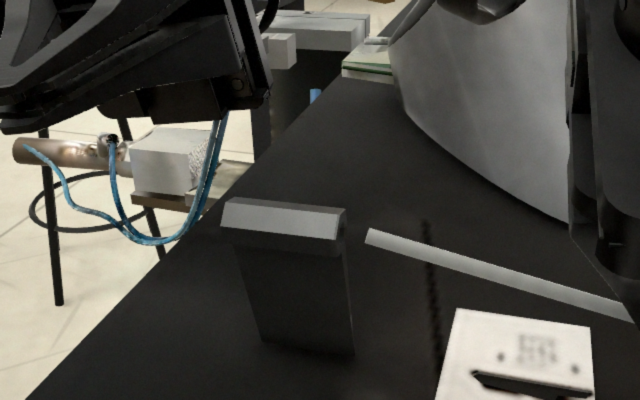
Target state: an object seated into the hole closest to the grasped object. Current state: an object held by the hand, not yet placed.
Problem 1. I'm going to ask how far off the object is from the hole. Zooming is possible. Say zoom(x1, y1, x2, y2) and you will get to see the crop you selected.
zoom(320, 130, 480, 290)
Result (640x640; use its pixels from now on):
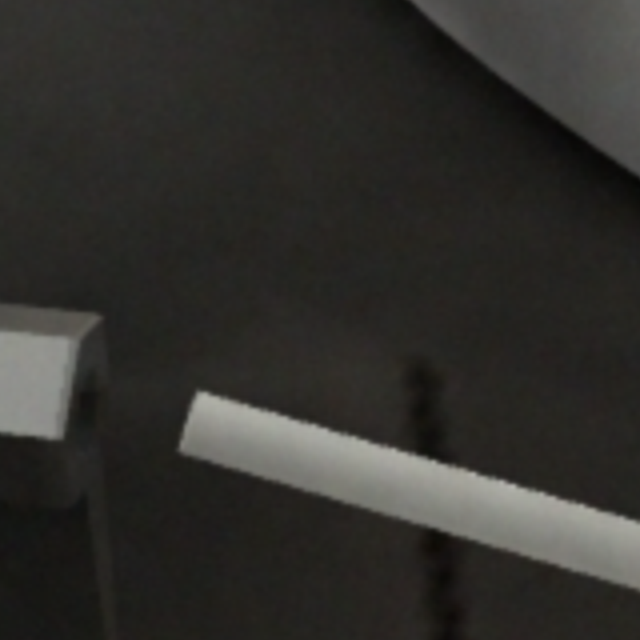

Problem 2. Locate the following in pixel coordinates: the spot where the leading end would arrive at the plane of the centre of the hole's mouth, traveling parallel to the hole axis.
(86, 409)

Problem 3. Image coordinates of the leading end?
(188, 421)

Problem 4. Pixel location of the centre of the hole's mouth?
(87, 411)

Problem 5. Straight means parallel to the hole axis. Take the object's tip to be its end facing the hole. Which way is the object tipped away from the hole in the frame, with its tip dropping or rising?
rising

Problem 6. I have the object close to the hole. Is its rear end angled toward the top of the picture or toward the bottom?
Bottom

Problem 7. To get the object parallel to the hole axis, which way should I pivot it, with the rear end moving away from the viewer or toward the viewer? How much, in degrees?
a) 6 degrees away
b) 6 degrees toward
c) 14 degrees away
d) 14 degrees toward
d

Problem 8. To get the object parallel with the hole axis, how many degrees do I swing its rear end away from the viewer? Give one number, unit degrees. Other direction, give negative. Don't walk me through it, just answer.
-14

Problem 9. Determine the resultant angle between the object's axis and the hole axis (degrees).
17 degrees
